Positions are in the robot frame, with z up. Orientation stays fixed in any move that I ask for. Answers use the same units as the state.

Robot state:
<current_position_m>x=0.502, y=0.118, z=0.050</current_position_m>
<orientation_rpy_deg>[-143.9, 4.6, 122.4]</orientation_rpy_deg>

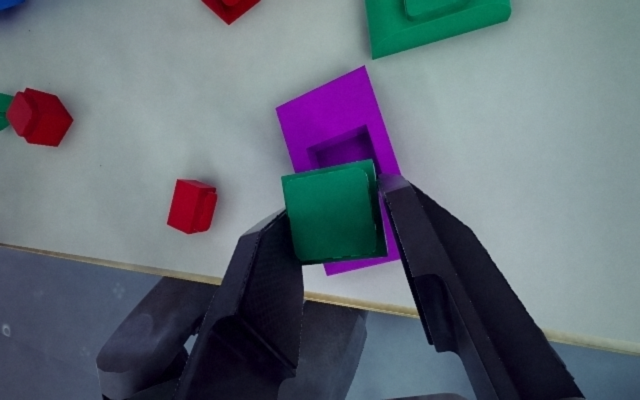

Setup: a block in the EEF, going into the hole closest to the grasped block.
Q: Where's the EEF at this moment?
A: x=0.502, y=0.118, z=0.050

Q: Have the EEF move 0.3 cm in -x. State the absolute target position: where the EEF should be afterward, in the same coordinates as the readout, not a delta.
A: x=0.499, y=0.118, z=0.050
